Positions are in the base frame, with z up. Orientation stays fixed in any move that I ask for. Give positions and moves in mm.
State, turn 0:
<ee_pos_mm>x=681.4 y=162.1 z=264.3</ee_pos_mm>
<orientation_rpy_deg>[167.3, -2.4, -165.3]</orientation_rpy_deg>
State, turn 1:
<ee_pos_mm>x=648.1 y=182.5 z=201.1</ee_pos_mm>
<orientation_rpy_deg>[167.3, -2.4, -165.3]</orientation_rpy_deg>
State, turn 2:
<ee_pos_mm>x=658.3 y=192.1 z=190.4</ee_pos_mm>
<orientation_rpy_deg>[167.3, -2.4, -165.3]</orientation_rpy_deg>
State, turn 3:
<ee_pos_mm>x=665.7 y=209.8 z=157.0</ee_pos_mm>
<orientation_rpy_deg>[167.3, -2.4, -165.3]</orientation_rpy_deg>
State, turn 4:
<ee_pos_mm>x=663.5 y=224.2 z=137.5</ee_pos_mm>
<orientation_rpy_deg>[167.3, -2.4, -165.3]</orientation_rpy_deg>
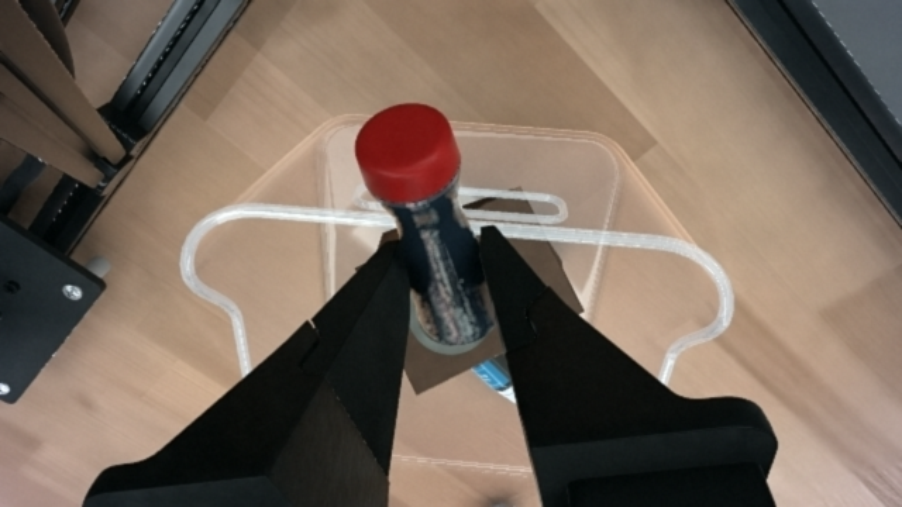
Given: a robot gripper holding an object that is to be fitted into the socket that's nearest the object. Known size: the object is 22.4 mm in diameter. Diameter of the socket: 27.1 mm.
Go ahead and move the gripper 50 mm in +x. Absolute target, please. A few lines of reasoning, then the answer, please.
Now at x=663.5 y=224.2 z=137.5
Move by x=50.0 y=0.0 z=0.0
x: 663.5 + 50.0 = 713.5
y: 224.2 + 0.0 = 224.2
z: 137.5 + 0.0 = 137.5
Answer: x=713.5 y=224.2 z=137.5
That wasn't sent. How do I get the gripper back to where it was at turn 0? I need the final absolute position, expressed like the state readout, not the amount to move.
x=681.4 y=162.1 z=264.3
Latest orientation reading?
[167.3, -2.4, -165.3]
